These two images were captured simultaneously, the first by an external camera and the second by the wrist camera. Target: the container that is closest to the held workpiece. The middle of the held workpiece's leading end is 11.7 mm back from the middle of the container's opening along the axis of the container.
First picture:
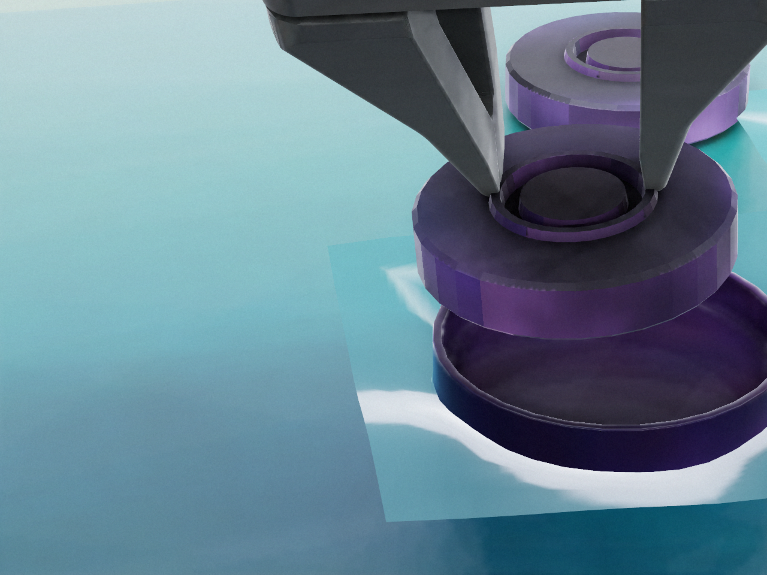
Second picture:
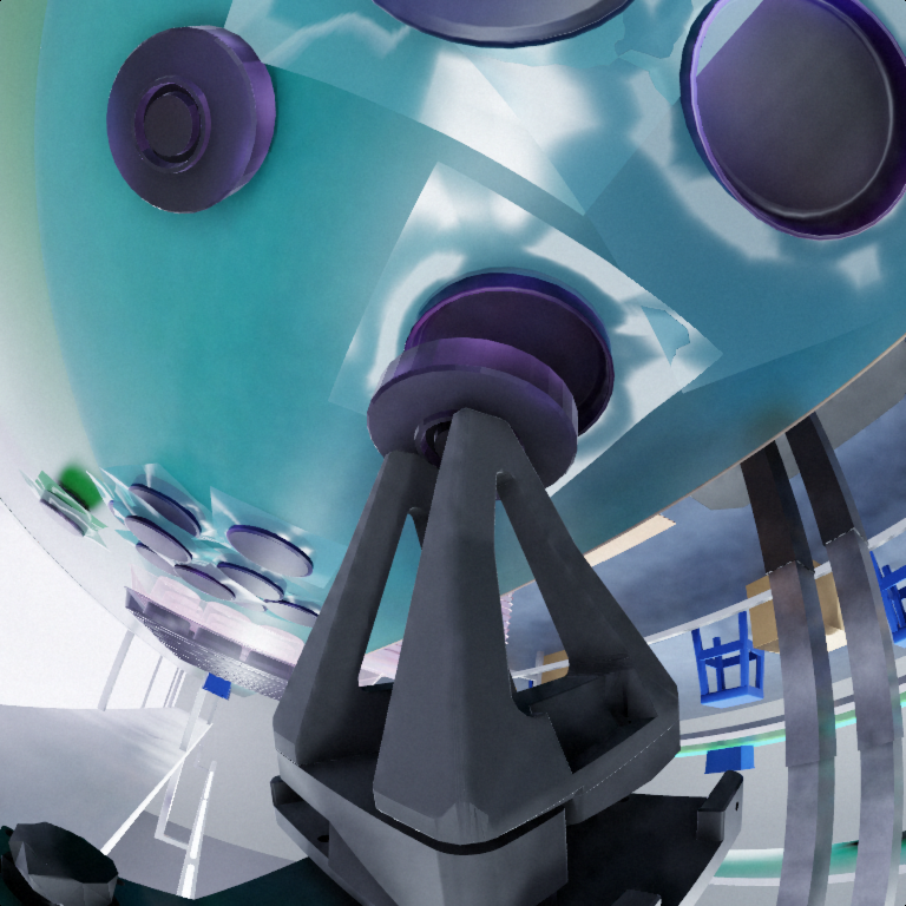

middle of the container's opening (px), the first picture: (610, 329)
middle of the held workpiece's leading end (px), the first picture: (576, 258)
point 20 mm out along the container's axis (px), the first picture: (613, 228)
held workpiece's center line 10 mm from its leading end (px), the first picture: (573, 208)
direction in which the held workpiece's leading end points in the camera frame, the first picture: [0.10, 0.84, 0.53]
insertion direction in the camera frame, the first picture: [0.03, 0.87, 0.50]
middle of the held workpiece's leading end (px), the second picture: (475, 412)
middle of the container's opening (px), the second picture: (506, 382)
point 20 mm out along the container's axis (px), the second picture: (499, 432)
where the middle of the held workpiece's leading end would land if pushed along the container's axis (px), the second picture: (481, 384)
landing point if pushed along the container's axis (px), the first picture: (574, 316)
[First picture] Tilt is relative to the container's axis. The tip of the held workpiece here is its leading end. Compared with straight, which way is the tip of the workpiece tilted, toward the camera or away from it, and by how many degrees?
Away from the camera, 3.0°
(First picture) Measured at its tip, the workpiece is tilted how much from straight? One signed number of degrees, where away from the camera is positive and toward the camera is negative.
+3.0°
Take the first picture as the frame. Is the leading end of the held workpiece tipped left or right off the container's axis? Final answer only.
right
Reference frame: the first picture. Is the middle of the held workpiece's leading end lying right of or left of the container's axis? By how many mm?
left, 6.2 mm
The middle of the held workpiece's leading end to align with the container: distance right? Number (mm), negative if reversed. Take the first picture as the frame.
6.2
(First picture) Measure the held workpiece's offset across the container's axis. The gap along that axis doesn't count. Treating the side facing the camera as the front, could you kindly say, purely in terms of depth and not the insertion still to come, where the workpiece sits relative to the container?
Behind it
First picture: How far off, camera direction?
4.1 mm too far from the camera.
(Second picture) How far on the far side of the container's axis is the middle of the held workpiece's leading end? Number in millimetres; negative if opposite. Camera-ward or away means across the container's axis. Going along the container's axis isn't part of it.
2.6
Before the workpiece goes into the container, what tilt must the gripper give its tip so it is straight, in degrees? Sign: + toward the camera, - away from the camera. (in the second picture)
-4.7°
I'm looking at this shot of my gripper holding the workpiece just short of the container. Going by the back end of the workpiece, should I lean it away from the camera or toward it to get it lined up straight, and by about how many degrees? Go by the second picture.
Toward the camera, 4.7°
